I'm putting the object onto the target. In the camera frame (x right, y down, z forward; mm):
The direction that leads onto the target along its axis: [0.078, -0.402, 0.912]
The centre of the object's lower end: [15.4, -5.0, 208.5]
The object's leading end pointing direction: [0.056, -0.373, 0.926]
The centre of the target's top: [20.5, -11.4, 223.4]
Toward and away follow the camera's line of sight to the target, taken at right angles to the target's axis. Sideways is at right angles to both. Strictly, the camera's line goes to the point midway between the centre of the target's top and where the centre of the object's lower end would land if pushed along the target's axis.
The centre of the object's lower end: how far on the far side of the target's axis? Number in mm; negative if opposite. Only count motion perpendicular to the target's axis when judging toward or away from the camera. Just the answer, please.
0

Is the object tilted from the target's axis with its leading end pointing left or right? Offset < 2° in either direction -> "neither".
neither

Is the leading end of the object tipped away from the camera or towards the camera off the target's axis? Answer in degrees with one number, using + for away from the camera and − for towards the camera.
2

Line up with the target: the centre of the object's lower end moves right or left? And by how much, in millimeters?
right, 4 mm
